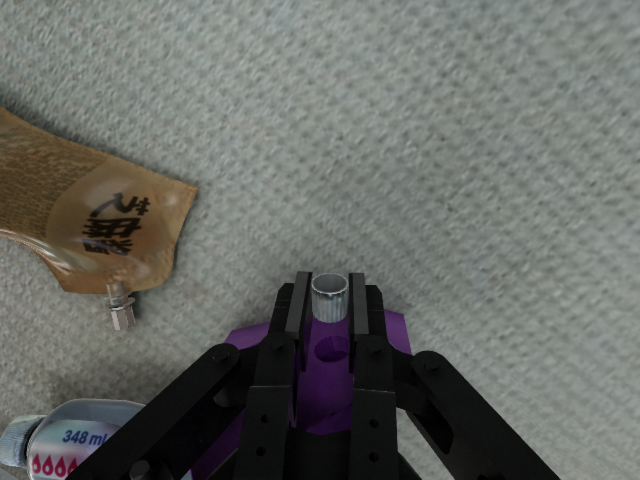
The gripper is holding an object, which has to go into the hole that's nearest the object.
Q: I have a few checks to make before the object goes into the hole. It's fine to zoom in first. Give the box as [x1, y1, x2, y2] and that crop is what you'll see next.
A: [280, 240, 430, 390]
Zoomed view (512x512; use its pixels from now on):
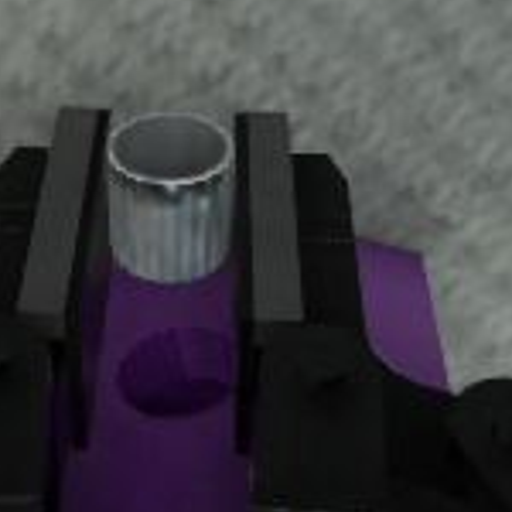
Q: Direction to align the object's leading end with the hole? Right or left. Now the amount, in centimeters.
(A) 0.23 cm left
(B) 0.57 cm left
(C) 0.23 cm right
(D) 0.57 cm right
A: A
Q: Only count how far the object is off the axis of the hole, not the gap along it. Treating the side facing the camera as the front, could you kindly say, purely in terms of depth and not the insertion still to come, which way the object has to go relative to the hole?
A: Toward the front
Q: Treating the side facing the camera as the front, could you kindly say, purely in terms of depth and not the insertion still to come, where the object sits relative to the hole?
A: Behind it
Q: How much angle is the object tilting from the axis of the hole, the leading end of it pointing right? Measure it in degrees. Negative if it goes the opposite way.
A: -10
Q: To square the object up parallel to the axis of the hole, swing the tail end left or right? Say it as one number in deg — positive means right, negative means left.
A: -10
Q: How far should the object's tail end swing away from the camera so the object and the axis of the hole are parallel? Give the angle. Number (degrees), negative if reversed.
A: 2
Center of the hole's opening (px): (179, 370)
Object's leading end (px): (170, 248)
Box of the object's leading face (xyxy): [110, 212, 230, 287]
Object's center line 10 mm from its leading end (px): (170, 184)
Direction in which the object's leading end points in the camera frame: [0.02, 0.88, 0.47]
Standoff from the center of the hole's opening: 1.61 cm
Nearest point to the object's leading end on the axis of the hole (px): (157, 273)
